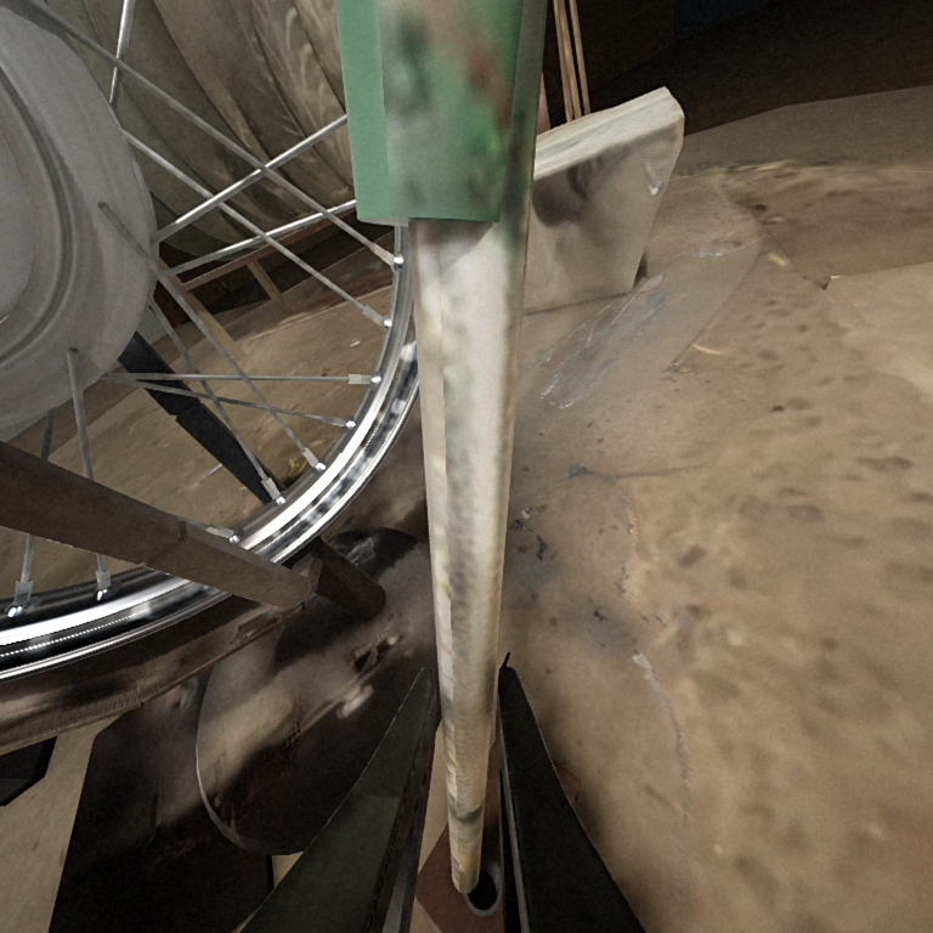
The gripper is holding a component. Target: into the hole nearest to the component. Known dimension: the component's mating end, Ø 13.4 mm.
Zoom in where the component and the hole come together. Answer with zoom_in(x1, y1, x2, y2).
zoom_in(400, 803, 530, 933)
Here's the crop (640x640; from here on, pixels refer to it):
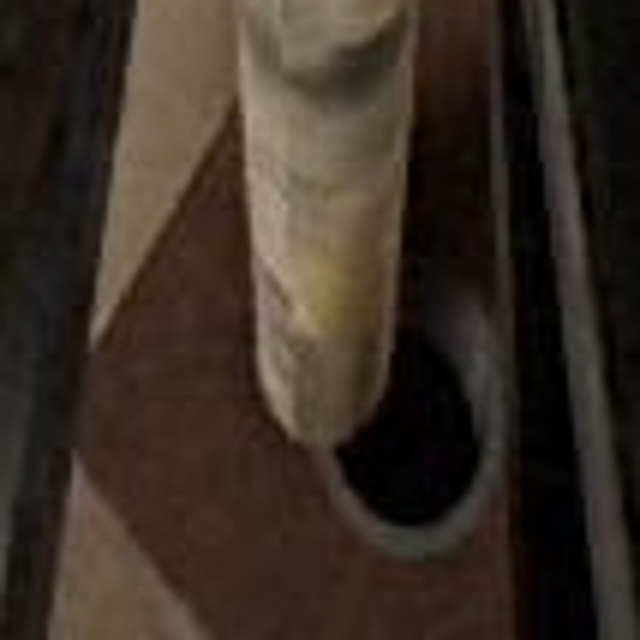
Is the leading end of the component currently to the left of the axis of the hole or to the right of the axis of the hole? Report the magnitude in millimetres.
8.3 mm left
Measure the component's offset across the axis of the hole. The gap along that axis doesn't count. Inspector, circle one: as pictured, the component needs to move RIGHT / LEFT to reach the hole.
Right
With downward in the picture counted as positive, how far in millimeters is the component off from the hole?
-3.2 mm
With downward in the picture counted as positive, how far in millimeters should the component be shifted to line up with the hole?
+3.2 mm
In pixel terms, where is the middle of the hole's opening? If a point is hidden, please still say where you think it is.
(407, 396)
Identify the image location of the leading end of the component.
(325, 343)
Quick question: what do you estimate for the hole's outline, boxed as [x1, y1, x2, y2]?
[325, 276, 488, 527]
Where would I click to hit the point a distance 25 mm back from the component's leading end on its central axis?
(326, 272)
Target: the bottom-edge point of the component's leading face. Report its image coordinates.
(324, 448)
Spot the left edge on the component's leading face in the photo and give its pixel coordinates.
(258, 343)
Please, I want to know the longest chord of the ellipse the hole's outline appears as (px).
252
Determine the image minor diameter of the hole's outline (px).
163
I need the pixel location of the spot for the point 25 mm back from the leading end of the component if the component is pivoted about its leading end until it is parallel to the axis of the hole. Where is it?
(328, 277)
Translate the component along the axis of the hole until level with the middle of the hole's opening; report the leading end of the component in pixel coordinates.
(324, 347)
